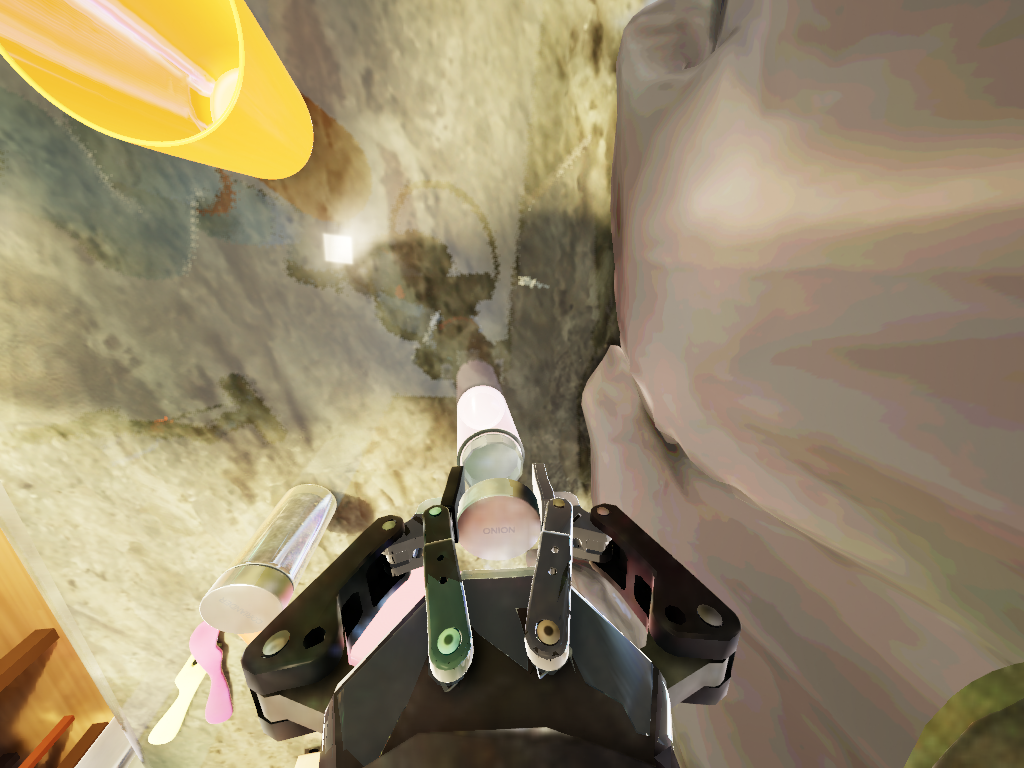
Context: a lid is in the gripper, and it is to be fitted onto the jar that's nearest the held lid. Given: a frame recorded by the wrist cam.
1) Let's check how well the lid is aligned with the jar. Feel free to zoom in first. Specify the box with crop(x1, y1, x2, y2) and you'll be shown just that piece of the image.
crop(440, 420, 600, 580)
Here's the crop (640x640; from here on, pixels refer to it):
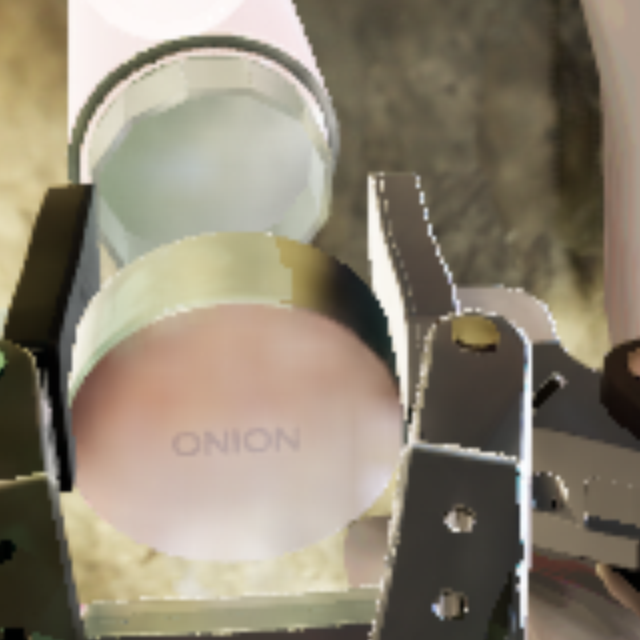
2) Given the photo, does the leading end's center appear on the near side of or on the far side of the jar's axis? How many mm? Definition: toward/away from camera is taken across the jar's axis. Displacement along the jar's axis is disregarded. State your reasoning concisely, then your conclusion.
Leading end at [234, 363], jar at [213, 194]
Gap along the axis ≈ 24.0 mm
Pushed straight on, it lands at [213, 248]
Its miss has a component of 52.5 px to the far side
Scale that way ≈ 5.43 px/mm
Offset = 52.5 / 5.43 = 9.7 mm
So: Far side, 9.7 mm
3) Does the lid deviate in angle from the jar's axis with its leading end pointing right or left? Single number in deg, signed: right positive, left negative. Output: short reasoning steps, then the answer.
Leading end at [234, 363]
10 mm back along its center line: [234, 422]
If it were straight, that would be at [244, 421]
The difference has a component of 9.4 px left
At about 7.95 px/mm, that's 9.4 / 7.95 = 1.2 mm
Its back end leans asin(1.2 / 10) = 7° that way, so its leading end points right
So: 7
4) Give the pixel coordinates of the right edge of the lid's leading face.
[393, 340]
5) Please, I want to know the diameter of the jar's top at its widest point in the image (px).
248 px
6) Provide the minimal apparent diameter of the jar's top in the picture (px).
204 px
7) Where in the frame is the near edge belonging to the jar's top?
[194, 88]
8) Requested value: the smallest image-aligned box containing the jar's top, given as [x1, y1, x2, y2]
[88, 87, 333, 295]
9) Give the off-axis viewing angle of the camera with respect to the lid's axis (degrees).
44°
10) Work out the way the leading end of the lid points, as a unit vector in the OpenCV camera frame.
[-0.05, -0.35, 0.94]
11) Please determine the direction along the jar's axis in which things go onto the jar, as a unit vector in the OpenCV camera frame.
[-0.17, -0.34, 0.92]
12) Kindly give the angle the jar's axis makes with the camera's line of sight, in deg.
36°
